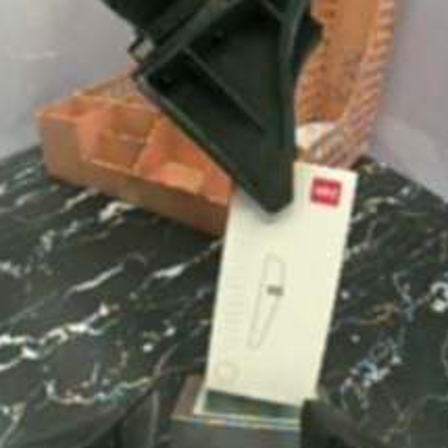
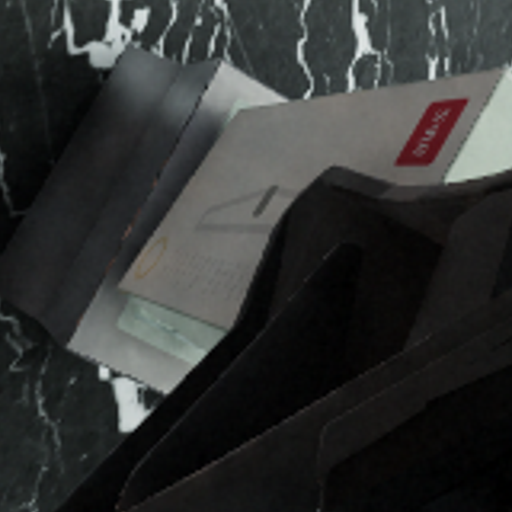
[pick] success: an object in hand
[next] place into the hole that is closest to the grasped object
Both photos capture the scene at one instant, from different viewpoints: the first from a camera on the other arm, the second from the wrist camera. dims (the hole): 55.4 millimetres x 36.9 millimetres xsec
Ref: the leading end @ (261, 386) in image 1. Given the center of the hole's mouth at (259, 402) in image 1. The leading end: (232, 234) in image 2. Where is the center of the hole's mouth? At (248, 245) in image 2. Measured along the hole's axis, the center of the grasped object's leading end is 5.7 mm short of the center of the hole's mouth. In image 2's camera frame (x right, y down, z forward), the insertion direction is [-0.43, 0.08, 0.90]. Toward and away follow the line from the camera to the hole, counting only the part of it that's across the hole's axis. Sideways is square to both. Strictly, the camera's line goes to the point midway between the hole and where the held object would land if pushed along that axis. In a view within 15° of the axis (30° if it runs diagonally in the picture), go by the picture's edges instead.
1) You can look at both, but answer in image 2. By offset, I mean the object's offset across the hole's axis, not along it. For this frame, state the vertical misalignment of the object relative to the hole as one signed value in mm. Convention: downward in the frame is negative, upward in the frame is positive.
+1 mm

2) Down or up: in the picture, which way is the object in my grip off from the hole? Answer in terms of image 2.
up

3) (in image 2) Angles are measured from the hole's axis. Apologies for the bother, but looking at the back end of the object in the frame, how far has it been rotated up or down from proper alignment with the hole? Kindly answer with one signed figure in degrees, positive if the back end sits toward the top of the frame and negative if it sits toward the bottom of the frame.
+3°

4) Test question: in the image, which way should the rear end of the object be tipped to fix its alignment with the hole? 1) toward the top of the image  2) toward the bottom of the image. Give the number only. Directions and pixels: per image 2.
2

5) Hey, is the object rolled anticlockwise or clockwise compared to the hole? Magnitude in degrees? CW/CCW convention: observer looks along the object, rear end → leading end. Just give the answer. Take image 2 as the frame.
8° clockwise

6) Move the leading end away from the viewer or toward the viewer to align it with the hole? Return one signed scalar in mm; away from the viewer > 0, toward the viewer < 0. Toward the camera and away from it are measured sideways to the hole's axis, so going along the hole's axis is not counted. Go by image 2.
7

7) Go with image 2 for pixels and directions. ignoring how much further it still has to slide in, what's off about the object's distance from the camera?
it's too close
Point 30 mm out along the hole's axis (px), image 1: (266, 345)
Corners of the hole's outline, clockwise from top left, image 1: (208, 383), (309, 392), (319, 422), (201, 412)
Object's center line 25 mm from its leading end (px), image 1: (269, 340)
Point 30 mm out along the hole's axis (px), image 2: (293, 260)
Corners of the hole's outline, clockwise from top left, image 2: (238, 114), (352, 181), (257, 378), (131, 316)
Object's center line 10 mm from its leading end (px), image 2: (247, 236)
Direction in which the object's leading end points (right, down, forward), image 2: [-0.47, 0.12, 0.88]
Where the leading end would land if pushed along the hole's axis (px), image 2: (224, 232)
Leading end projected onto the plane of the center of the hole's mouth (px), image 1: (260, 396)

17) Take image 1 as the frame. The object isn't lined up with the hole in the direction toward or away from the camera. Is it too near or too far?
Too far

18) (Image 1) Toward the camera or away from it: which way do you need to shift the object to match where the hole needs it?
Toward
